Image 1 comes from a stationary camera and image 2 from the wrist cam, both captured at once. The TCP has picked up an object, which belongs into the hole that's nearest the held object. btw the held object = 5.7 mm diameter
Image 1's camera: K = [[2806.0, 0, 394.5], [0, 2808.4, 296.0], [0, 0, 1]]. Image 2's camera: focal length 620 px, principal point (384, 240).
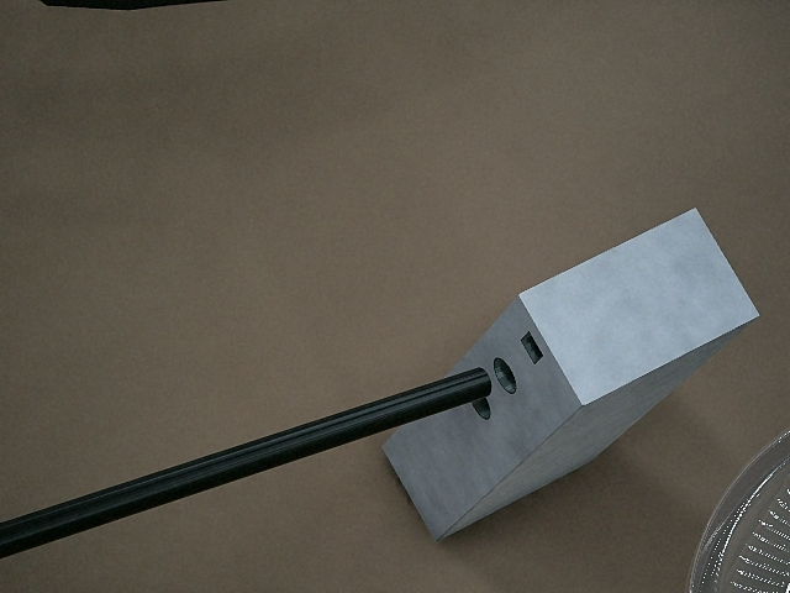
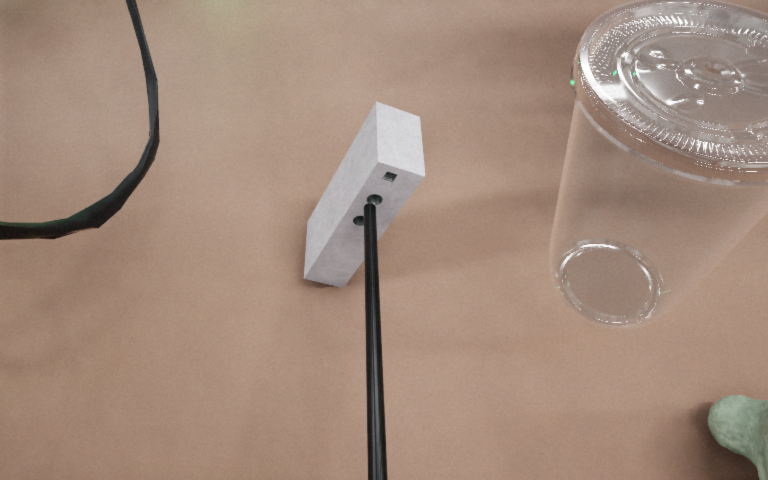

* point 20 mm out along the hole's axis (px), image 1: (416, 420)
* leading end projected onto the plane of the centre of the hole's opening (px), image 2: (369, 202)
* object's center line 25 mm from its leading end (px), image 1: (375, 417)
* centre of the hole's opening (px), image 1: (504, 375)
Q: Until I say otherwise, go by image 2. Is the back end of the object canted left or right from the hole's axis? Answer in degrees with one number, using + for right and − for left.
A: 0.5
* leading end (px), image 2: (369, 208)
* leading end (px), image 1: (482, 382)
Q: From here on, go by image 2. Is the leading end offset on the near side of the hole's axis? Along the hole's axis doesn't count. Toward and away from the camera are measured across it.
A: no
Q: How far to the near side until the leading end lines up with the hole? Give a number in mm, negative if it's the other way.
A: 2
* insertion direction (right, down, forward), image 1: [0.83, -0.40, 0.39]
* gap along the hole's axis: 3 mm
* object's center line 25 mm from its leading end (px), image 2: (370, 241)
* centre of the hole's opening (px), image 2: (374, 199)
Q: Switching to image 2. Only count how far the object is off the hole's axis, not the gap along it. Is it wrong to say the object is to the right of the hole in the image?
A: Yes
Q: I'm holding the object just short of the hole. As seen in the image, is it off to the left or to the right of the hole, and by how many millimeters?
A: To the left, 2 mm
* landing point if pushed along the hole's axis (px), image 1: (497, 374)
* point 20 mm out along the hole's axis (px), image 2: (375, 233)
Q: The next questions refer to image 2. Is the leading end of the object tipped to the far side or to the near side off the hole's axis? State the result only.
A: far side
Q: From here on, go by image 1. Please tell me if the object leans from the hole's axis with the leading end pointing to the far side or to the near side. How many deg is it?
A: 11.5° to the far side
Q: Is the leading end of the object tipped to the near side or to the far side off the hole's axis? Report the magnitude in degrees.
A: 11.5° to the far side
